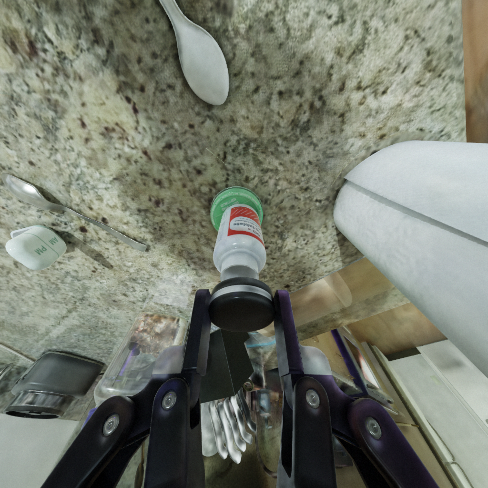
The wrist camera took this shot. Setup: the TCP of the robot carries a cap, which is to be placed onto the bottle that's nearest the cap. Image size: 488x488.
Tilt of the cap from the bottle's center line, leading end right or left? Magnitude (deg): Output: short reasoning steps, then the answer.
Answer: Leading end at (242, 296)
10 mm back along its center line: (241, 311)
If it were straight, that would be at (242, 310)
The difference has a component of 0.3 px left
At about 1.65 px/mm, that's 0.3 / 1.65 = 0.2 mm
Its tail end leans asin(0.2 / 10) = 1° that way, so its leading end points right
Answer: Right, 1 degree
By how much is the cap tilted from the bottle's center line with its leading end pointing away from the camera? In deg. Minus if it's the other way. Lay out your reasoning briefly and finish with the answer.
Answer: Leading end at (242, 296)
10 mm back along its center line: (241, 311)
If it were straight, that would be at (242, 310)
The difference has a component of 0.4 px away from the camera
At about 0.94 px/mm, that's 0.4 / 0.94 = 0.4 mm
Its tail end leans asin(0.4 / 10) = 2° that way, so its leading end points toward the camera
Answer: -2
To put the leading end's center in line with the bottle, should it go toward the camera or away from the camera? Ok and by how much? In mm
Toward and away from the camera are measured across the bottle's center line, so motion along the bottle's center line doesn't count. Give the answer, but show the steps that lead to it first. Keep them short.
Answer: Leading end at (242, 296), bottle at (239, 278)
Gap along the axis ≈ 24.7 mm
Pushed straight on, it lands at (241, 269)
Its miss has a component of 8.7 px toward the camera
Scale that way ≈ 0.88 px/mm
Offset = 8.7 / 0.88 = 9.9 mm
Answer: Away, 9.9 mm
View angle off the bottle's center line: 48 degrees
